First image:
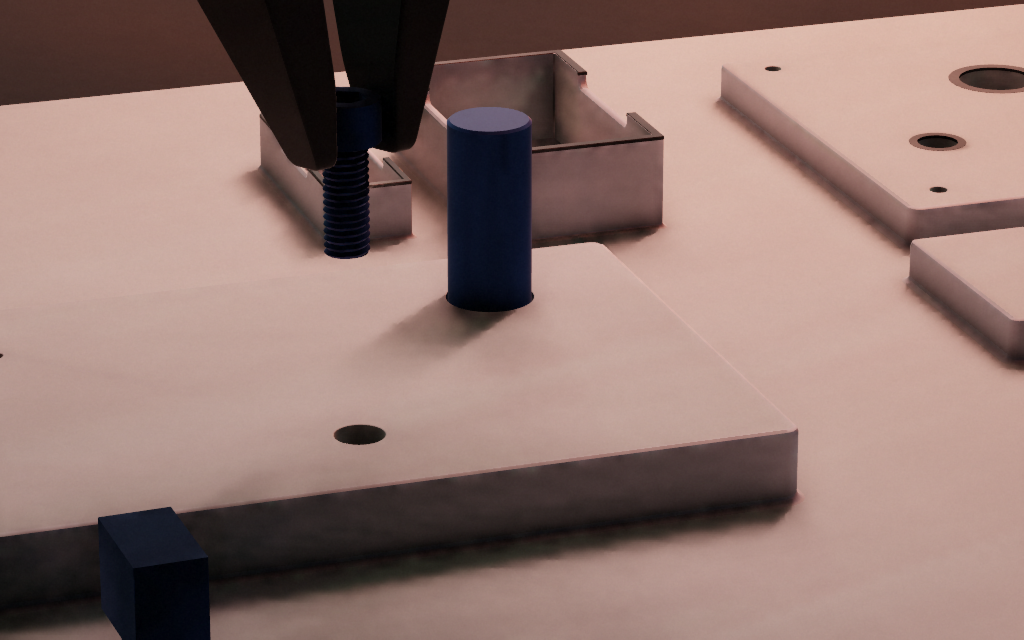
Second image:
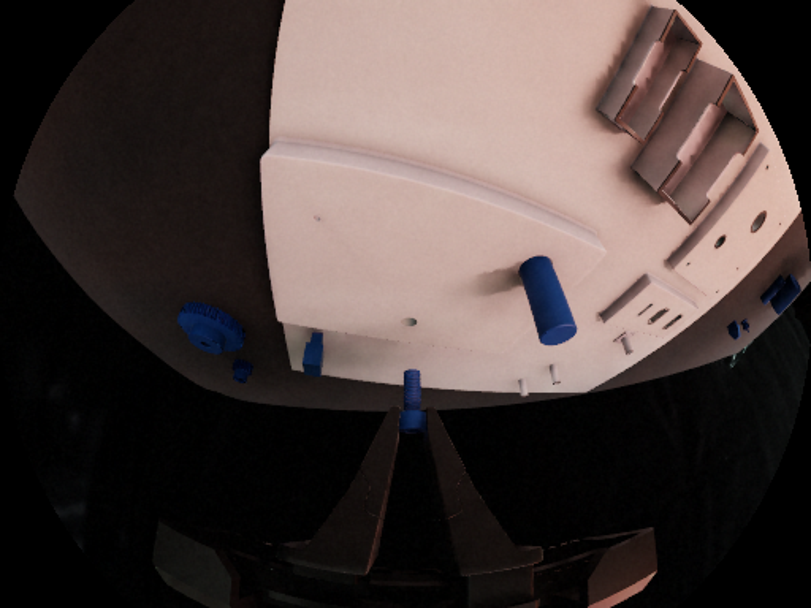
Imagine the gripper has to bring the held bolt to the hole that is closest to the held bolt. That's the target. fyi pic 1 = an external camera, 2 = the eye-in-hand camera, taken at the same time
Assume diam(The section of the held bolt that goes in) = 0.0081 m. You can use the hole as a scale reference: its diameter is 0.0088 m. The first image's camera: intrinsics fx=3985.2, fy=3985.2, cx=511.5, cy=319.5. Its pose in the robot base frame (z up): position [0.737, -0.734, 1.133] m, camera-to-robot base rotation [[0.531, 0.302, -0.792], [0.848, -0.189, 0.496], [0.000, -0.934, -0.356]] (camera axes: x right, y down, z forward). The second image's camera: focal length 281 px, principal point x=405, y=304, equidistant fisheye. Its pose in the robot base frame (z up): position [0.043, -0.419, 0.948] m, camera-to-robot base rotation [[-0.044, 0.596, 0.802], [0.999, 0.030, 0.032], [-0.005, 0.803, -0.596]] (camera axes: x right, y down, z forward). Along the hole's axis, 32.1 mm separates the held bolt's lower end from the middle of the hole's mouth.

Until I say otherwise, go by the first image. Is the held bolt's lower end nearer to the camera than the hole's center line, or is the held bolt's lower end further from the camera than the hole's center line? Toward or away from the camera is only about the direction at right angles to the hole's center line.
Further
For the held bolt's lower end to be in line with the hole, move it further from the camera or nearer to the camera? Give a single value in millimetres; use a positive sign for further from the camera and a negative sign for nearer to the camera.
-6
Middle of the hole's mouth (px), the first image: x=359, y=434
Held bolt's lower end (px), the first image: x=347, y=252
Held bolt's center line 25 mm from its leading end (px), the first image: x=344, y=115
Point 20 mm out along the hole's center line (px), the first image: x=358, y=328
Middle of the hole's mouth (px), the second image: x=408, y=322
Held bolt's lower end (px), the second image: x=412, y=372
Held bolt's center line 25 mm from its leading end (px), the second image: x=412, y=423
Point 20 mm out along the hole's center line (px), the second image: x=408, y=354
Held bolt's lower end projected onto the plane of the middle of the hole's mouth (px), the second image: x=411, y=316
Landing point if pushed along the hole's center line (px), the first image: x=349, y=422
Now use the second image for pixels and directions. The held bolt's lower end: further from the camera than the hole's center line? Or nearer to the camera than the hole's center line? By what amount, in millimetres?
Nearer, 6 mm
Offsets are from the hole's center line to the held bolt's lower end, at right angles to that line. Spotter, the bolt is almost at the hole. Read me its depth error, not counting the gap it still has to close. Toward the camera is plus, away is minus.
+6 mm
